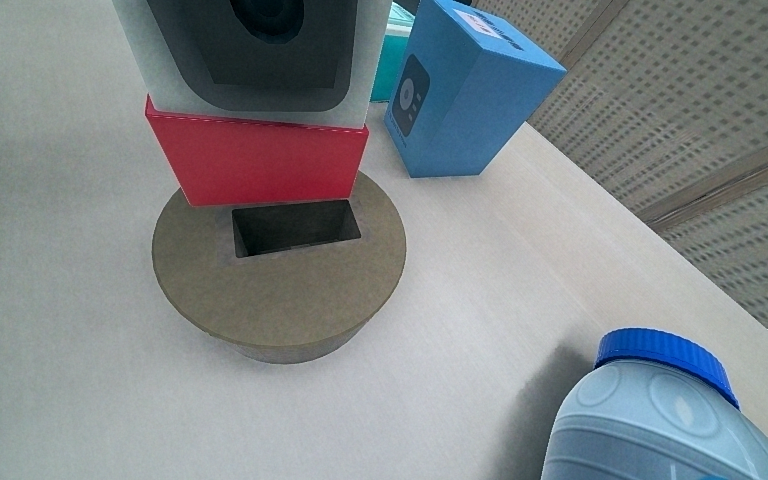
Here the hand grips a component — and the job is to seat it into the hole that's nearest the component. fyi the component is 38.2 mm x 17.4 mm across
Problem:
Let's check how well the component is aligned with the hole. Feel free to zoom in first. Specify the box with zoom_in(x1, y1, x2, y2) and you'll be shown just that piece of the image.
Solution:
zoom_in(150, 70, 440, 360)
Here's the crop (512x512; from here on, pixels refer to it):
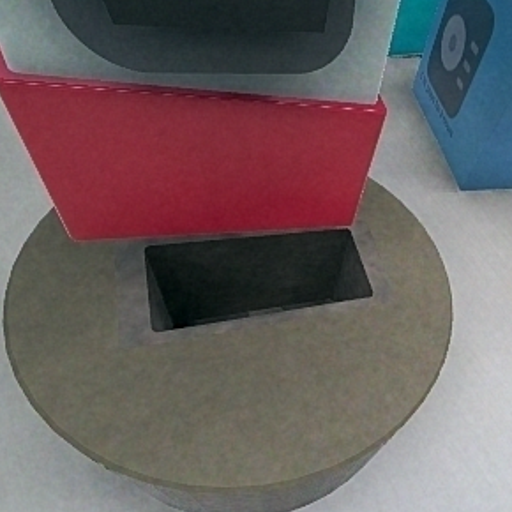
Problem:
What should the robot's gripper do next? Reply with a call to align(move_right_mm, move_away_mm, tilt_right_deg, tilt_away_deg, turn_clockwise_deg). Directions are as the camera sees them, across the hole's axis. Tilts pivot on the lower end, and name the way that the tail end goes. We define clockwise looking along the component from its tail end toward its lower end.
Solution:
align(6.0, -3.9, -2, -1, 0)
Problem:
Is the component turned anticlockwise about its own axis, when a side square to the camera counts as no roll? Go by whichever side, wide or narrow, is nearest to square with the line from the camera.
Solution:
yes
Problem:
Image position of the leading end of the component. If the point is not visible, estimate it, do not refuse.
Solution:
(223, 191)
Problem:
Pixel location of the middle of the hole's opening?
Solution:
(265, 272)
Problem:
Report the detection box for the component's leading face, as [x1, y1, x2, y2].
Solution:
[69, 149, 354, 242]
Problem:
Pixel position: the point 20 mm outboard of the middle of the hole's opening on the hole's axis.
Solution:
(265, 197)
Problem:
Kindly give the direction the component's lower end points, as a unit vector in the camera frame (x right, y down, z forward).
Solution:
[-0.32, 0.53, 0.78]
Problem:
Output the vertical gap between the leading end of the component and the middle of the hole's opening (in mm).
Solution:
17.1 mm
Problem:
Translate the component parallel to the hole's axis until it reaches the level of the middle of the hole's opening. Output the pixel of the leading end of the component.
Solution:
(230, 256)
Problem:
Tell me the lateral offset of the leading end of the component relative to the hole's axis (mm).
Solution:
7.1 mm
